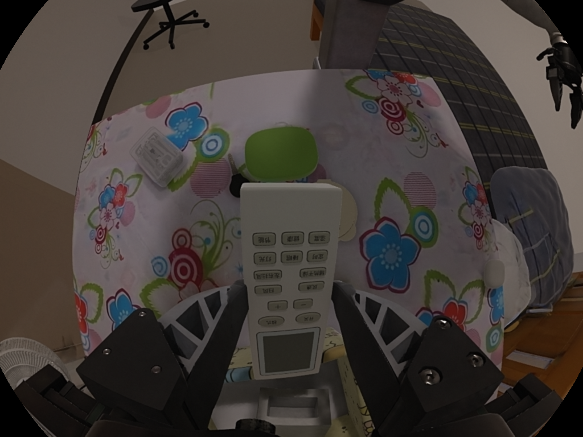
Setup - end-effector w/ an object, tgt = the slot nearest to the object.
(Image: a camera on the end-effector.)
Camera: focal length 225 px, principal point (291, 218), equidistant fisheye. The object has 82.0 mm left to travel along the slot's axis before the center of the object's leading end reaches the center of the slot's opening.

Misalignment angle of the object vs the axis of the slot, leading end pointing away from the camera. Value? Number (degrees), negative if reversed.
-6
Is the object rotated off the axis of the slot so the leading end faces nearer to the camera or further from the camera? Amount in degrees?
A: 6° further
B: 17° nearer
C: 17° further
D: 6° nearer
D
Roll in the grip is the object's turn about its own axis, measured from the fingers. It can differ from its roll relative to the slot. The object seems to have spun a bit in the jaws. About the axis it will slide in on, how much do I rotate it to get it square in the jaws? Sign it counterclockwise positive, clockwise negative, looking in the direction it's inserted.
-10°
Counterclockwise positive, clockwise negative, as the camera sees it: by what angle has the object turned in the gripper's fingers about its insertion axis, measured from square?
10°
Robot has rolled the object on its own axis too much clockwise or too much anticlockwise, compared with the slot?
anticlockwise
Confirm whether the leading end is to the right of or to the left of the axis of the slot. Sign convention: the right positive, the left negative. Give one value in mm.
-8
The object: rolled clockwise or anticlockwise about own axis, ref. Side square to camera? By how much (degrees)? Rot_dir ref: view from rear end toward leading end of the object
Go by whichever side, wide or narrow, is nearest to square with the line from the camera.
anticlockwise, 10°
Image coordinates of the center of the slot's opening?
(292, 407)
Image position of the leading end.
(285, 367)
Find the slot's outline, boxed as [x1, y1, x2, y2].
[266, 396, 318, 417]
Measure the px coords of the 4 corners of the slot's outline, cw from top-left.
(268, 396), (317, 397), (318, 417), (266, 416)
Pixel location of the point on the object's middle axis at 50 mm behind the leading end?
(286, 316)
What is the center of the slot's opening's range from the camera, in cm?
24.3 cm
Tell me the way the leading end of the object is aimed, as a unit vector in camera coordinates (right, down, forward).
[-0.03, 0.96, 0.26]
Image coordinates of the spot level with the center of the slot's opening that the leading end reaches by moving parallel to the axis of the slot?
(285, 407)
